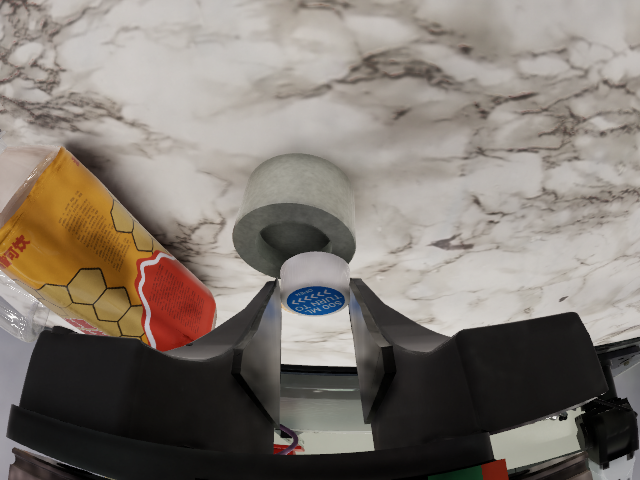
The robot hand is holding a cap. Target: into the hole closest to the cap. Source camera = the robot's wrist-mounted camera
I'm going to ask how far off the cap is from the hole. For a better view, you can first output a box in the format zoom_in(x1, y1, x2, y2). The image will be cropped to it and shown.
zoom_in(250, 180, 450, 380)
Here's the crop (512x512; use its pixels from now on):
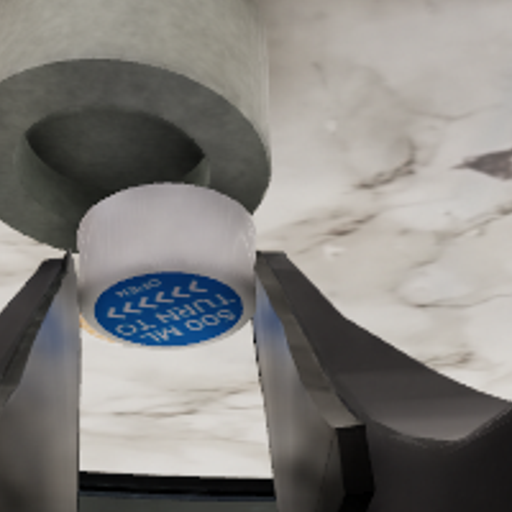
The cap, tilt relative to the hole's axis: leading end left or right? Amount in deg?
Left, 4 deg
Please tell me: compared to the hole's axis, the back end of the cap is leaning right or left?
Right
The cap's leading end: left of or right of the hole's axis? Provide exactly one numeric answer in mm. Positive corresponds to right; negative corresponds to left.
10.4
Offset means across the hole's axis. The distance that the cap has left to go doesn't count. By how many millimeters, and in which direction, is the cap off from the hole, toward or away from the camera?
13.6 mm away from the camera
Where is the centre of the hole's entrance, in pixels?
(110, 173)
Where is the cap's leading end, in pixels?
(166, 237)
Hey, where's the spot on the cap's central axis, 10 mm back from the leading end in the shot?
(167, 286)
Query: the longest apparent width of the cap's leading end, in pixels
178 px
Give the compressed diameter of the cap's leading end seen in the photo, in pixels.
103 px
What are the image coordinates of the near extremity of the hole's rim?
(114, 105)
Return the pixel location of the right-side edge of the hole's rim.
(209, 182)
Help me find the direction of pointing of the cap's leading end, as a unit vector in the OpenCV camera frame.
[-0.03, -0.76, 0.65]
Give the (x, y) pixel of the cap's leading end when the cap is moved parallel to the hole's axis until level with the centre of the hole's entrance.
(167, 227)
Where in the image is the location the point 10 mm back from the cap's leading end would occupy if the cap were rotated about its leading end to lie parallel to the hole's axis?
(163, 286)
